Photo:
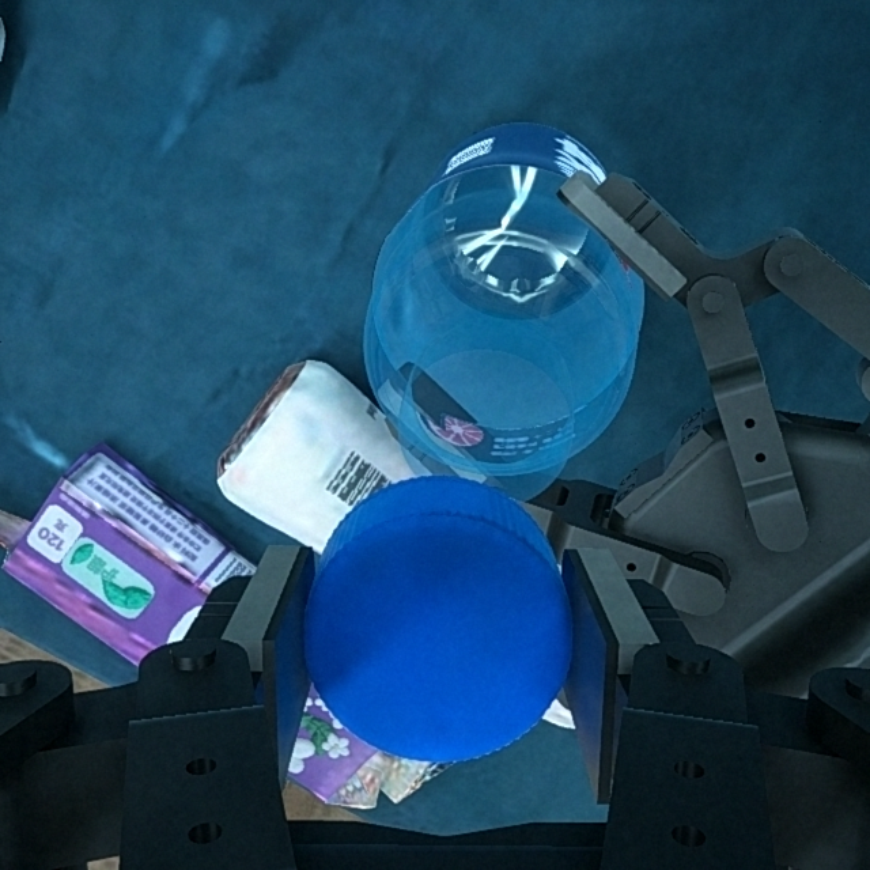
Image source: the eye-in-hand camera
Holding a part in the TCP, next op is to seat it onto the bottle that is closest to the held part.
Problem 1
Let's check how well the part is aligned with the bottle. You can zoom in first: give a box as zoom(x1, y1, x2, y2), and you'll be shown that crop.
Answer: zoom(200, 300, 700, 800)
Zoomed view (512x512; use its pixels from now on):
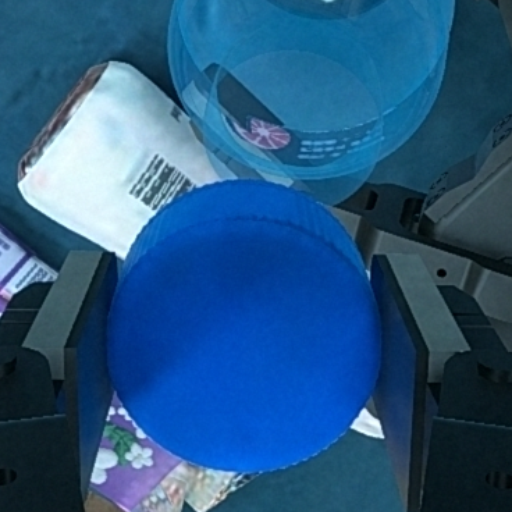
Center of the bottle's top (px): [291, 135]
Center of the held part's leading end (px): [243, 298]
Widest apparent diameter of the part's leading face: 249 px
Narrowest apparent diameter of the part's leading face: 233 px
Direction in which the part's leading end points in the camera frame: [0.00, -0.22, 0.98]
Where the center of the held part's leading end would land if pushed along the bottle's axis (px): [262, 198]
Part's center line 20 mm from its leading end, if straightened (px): [228, 377]

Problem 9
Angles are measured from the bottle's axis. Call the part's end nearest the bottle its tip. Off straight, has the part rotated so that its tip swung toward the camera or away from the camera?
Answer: Away from the camera

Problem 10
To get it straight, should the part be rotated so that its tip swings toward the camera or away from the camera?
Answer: Toward the camera

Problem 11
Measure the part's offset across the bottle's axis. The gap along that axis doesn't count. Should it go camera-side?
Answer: Yes.

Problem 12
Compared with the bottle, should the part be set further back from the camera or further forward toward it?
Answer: Further forward
